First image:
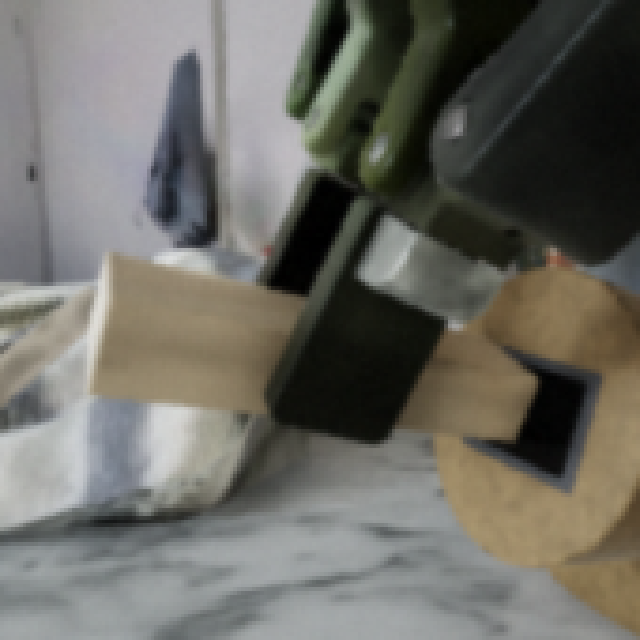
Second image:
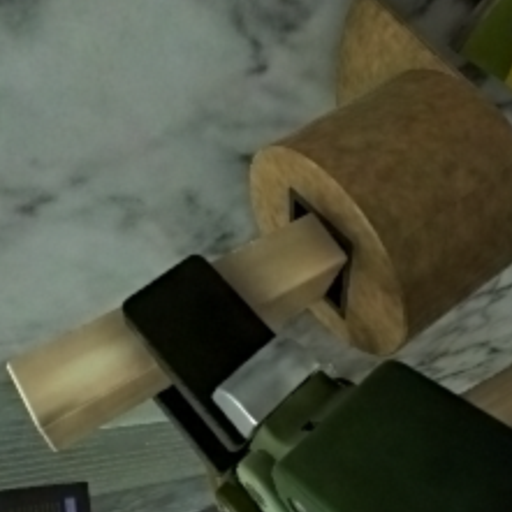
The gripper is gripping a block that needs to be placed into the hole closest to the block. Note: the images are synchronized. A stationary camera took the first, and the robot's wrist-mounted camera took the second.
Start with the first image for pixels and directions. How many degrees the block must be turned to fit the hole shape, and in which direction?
13.3° counterclockwise

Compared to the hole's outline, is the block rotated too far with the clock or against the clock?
with

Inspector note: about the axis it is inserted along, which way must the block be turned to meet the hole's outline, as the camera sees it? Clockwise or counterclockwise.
counterclockwise

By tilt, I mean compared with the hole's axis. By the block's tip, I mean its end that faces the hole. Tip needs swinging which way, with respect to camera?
Away from the camera.

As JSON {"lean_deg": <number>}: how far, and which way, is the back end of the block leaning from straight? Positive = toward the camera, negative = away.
{"lean_deg": -7.4}

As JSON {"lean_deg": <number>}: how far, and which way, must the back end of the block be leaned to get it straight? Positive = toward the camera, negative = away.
{"lean_deg": 7.4}

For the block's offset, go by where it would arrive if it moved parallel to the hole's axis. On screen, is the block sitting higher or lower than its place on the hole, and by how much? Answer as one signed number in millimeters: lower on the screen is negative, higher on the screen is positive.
+5 mm

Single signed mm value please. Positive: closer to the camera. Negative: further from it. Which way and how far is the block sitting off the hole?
-6

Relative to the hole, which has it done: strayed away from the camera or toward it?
away
